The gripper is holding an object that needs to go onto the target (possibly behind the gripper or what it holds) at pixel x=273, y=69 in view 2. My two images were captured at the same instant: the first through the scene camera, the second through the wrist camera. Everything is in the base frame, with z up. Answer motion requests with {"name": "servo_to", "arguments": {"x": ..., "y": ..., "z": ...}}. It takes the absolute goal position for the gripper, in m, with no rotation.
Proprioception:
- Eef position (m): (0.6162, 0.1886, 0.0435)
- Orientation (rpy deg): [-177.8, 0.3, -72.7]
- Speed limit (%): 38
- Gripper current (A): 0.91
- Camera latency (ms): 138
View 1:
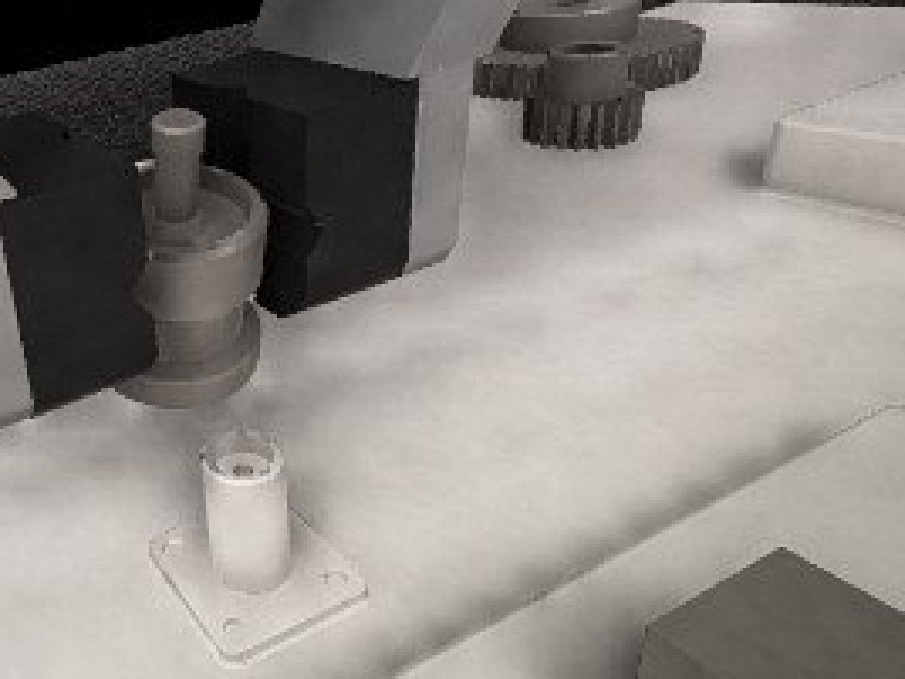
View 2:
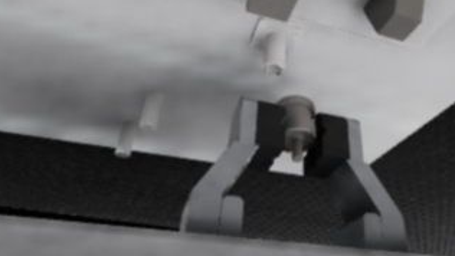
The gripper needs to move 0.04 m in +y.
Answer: {"name": "servo_to", "arguments": {"x": 0.6162, "y": 0.2286, "z": 0.0435}}
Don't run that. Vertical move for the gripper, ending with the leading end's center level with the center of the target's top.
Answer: {"name": "servo_to", "arguments": {"x": 0.6162, "y": 0.1886, "z": 0.0264}}
